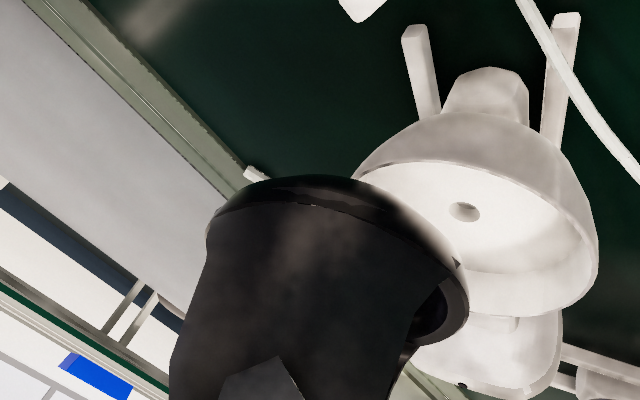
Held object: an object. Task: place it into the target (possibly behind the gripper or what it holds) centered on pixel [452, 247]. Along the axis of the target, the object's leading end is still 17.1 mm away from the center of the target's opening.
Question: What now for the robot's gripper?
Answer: Swing the object's rear end 7° to the left, pivoting on its leading end. Shift the object 36.1 mm to the right and 7.2 mm further from the camera. Then slide it straight in.
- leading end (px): (344, 237)
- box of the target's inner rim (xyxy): [343, 161, 591, 311]
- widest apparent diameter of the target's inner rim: 255 px
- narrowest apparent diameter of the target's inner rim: 138 px
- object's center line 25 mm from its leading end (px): (324, 302)
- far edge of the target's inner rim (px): (423, 295)
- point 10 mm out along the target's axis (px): (445, 270)
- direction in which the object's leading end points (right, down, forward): [0.29, -0.76, 0.58]
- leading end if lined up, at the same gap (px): (440, 287)
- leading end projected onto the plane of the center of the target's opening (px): (362, 200)
